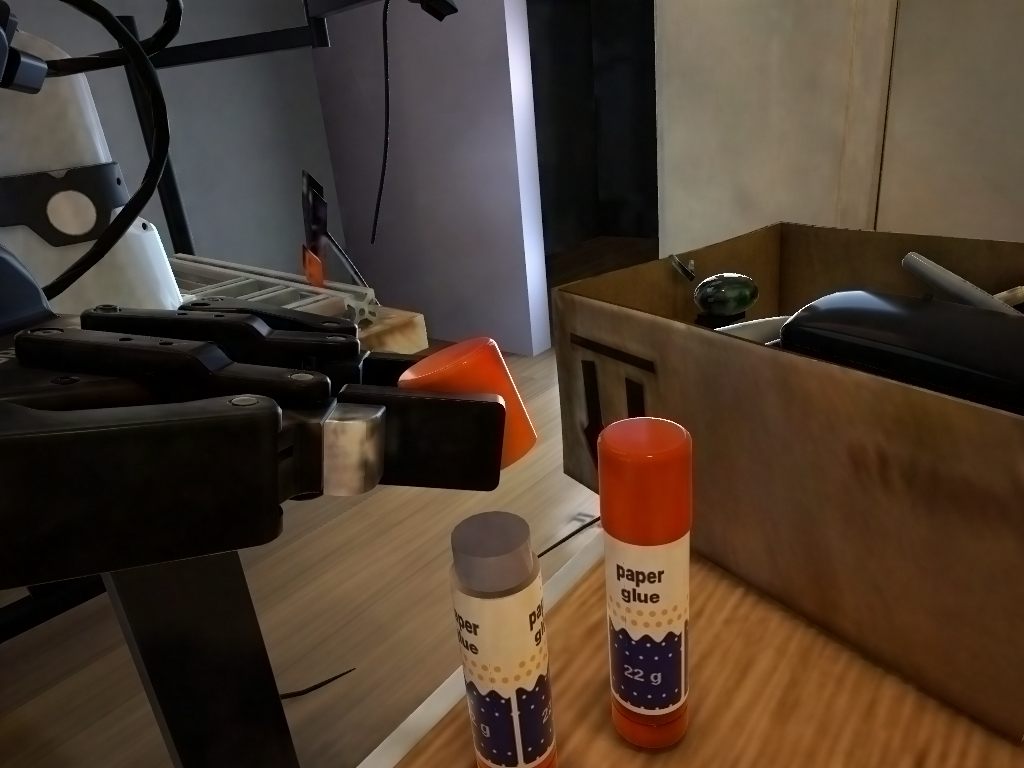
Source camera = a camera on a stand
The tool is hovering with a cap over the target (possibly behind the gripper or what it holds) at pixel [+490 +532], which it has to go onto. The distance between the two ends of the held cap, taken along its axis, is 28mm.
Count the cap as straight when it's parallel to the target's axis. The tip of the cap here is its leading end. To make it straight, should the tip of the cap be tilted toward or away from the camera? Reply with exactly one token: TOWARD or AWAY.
AWAY
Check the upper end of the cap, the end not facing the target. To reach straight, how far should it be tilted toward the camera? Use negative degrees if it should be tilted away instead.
7°
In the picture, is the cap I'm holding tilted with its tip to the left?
No
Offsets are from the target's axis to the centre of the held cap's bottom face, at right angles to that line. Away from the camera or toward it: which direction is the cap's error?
Toward the camera.
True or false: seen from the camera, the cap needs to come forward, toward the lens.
False
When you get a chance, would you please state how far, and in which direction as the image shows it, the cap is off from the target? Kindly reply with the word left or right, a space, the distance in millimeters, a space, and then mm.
right 2.1 mm
